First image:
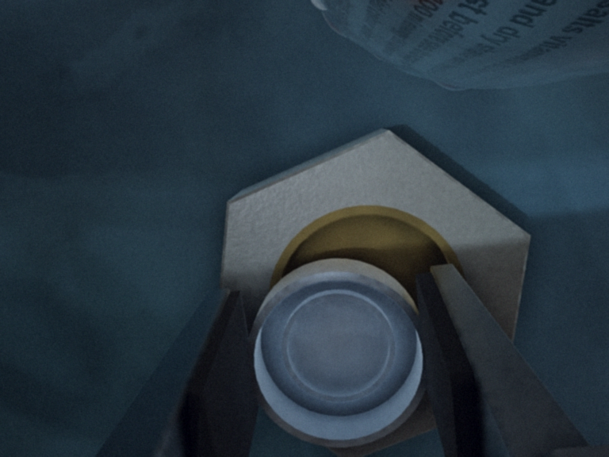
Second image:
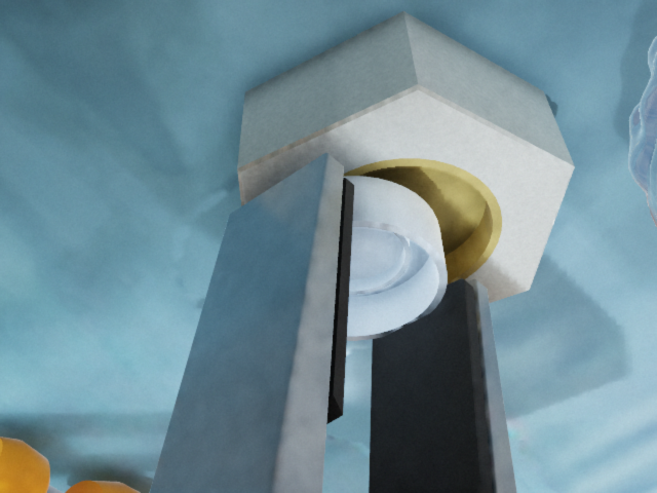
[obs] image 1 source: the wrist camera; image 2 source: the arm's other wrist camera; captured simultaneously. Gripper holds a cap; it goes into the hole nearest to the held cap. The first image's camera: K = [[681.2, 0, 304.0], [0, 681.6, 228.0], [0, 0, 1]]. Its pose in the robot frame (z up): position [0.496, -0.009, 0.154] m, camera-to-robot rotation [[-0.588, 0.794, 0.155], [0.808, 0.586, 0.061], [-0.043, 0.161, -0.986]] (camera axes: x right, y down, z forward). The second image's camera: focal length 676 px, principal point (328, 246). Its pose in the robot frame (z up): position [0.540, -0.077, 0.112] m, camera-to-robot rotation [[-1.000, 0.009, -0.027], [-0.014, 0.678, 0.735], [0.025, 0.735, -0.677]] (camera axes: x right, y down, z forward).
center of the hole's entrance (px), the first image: (367, 304)
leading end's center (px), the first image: (338, 339)
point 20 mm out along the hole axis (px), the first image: (373, 335)
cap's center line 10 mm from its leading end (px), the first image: (337, 357)
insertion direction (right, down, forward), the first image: [0.04, -0.16, 0.99]
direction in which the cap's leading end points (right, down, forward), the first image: [0.06, -0.17, 0.98]
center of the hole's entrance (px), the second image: (398, 237)
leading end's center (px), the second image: (351, 238)
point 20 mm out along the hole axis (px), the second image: (409, 319)
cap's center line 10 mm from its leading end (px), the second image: (353, 278)
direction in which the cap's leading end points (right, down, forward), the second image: [-0.01, -0.73, 0.68]
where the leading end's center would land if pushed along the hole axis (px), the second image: (351, 236)
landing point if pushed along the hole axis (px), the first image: (338, 338)
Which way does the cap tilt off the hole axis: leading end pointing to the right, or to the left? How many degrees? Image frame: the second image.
1 degree right
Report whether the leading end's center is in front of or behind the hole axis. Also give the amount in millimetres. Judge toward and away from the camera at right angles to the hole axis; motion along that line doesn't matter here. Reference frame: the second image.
1.7 mm in front
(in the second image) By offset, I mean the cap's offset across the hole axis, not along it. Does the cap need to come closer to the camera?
No.
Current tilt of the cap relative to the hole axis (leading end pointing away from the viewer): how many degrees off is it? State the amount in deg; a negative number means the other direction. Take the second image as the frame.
0
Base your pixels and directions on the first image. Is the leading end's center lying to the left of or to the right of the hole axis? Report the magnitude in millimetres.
6.5 mm left
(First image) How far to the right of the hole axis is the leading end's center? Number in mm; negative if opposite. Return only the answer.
-6.5
